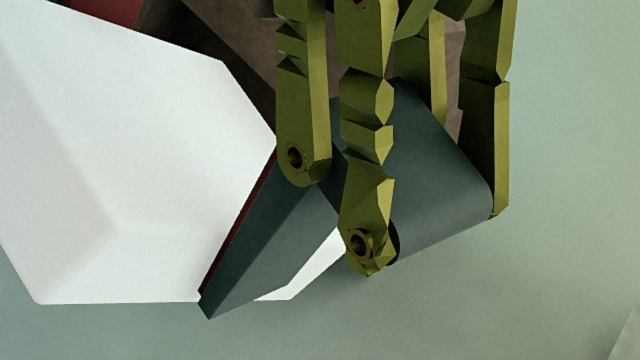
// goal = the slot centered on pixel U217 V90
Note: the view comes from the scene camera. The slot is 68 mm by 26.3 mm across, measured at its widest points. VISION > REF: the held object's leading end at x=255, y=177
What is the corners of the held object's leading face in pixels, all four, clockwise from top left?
x=162, y=115, x=222, y=58, x=355, y=245, x=289, y=302

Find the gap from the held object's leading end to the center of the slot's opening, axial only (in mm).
7.0

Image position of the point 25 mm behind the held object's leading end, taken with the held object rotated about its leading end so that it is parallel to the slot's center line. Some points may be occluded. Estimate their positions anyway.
x=191, y=191

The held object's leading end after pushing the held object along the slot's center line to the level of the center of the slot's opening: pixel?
x=271, y=174

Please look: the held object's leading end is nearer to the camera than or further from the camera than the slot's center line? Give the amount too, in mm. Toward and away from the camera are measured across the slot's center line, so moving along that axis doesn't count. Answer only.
14.4 mm nearer

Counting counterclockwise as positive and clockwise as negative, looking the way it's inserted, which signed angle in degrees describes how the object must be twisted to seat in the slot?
10°

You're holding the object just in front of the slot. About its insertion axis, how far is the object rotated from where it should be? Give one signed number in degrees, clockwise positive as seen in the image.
+10°

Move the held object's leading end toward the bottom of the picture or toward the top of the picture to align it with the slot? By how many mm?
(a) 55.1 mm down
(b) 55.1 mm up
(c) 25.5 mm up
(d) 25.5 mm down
c

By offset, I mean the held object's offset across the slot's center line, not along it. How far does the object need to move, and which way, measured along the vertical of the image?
25.5 mm toward the top

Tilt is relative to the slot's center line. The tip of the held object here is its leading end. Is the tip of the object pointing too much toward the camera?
No

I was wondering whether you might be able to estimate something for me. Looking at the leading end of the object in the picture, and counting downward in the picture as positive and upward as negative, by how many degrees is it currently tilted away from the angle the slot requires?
+12°
